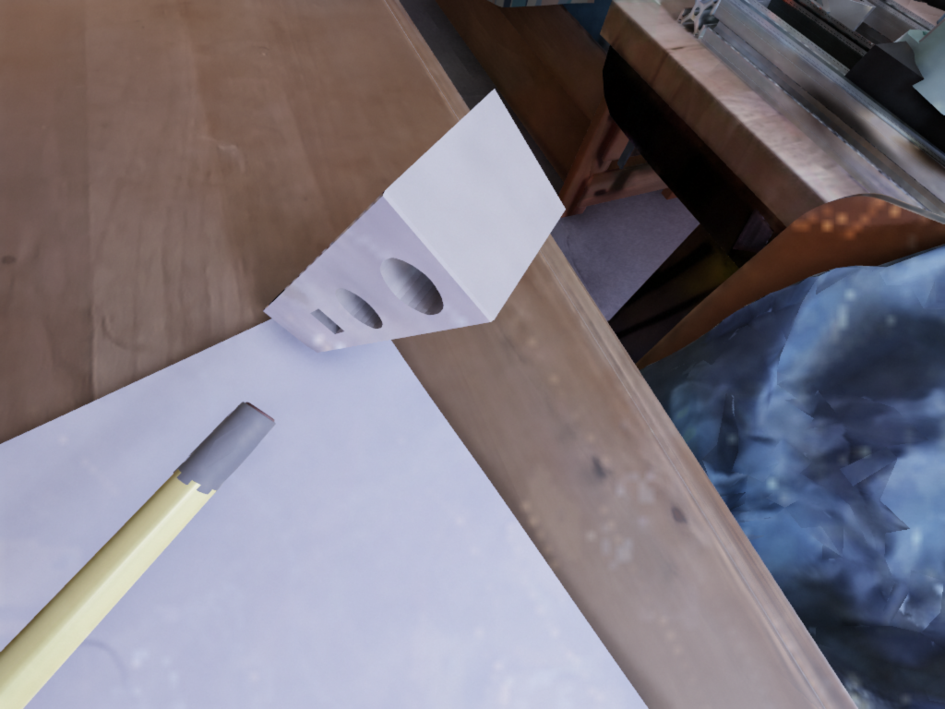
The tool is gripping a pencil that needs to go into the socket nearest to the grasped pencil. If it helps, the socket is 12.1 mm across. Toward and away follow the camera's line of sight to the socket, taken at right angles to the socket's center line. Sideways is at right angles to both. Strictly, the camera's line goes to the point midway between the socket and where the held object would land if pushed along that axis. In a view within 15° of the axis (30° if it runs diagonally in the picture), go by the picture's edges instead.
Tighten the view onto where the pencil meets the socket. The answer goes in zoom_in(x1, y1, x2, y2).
zoom_in(90, 190, 450, 550)
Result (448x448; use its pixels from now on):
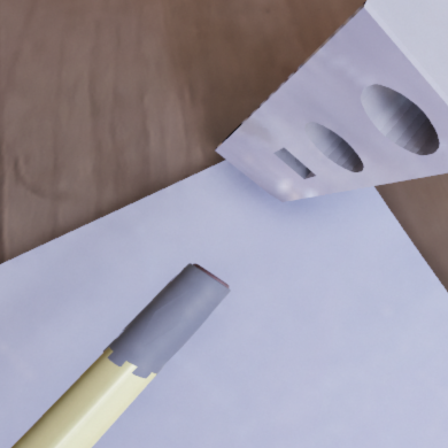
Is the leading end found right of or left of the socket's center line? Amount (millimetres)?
Left, 0.9 mm
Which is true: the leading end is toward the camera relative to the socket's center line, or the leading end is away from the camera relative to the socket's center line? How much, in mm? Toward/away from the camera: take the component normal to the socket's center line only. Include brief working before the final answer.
Leading end at (212, 274), socket at (334, 148)
Gap along the axis ≈ 26.8 mm
Pushed straight in, it lands at (324, 150)
Its miss has a component of 7.8 px away from the camera
Scale that way ≈ 1.94 px/mm
Offset = 7.8 / 1.94 = 4.0 mm
Final answer: Away, 4.0 mm
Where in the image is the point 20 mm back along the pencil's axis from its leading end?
(98, 398)
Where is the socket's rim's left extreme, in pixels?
(305, 123)
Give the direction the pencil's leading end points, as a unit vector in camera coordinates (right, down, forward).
[0.50, -0.75, 0.44]
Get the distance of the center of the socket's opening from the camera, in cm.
7.9 cm
